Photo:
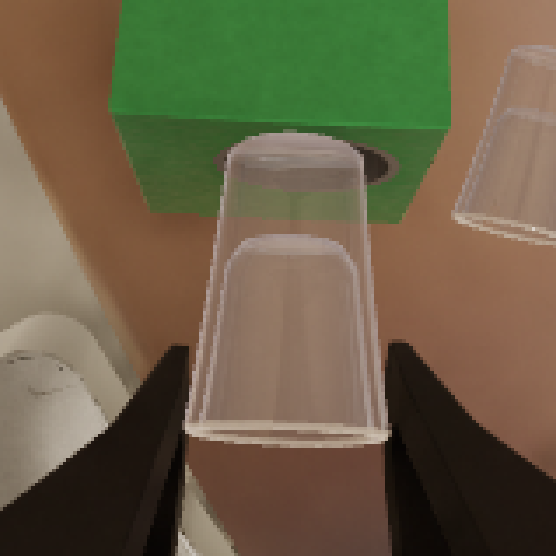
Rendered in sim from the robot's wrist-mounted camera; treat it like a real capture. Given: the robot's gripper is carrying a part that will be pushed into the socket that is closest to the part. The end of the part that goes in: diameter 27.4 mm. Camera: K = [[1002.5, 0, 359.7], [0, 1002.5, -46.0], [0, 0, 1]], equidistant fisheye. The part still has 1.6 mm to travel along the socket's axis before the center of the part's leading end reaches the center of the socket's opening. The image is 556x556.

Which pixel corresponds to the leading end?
(295, 155)
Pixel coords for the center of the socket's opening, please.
(306, 166)
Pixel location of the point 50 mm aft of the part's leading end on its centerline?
(286, 432)
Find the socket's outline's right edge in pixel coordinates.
(389, 169)
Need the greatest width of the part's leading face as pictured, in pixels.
135 px
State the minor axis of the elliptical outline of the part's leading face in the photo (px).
48 px
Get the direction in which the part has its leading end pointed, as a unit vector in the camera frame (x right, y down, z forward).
[0.01, -0.84, 0.54]
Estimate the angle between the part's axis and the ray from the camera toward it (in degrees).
69.0°
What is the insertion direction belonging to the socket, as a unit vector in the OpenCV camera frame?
[0.01, -0.87, 0.50]
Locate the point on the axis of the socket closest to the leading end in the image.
(306, 174)
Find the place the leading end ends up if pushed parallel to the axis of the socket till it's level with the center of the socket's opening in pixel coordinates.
(296, 147)
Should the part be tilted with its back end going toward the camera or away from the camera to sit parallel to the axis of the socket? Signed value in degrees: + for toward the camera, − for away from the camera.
-2.9
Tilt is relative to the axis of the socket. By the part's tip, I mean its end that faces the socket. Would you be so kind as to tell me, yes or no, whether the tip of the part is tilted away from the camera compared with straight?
Yes
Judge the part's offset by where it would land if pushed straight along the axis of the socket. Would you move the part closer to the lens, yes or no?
No
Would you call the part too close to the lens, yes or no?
Yes
